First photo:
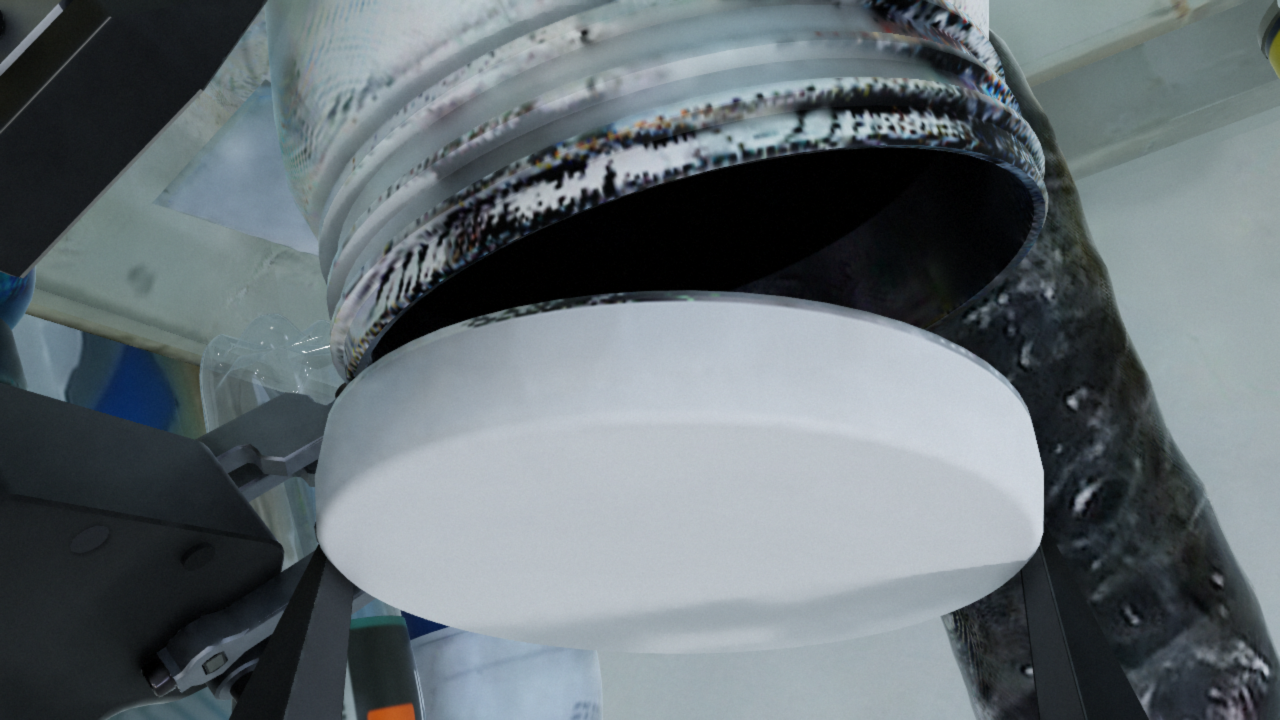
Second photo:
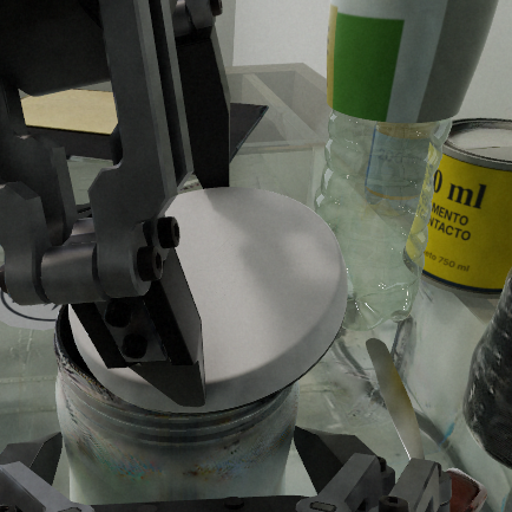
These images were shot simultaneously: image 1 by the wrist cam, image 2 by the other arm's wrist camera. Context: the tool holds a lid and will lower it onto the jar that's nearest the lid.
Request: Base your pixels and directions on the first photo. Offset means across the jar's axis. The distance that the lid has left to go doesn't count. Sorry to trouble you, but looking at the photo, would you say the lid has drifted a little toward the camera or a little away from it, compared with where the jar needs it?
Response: away

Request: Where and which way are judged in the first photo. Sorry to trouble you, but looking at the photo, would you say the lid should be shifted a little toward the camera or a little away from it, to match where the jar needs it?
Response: toward

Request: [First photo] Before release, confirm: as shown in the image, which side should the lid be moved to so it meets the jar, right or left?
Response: Right

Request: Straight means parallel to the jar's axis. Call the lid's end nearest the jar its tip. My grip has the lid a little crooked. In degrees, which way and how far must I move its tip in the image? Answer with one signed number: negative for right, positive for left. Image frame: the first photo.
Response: 13°

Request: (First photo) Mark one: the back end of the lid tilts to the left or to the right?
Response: left

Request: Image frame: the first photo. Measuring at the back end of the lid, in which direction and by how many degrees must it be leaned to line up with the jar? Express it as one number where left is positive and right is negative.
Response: -13°

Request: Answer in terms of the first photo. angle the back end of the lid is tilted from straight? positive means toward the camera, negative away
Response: +12°

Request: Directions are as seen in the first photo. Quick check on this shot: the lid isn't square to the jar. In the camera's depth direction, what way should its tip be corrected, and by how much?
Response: Toward the camera, 12°
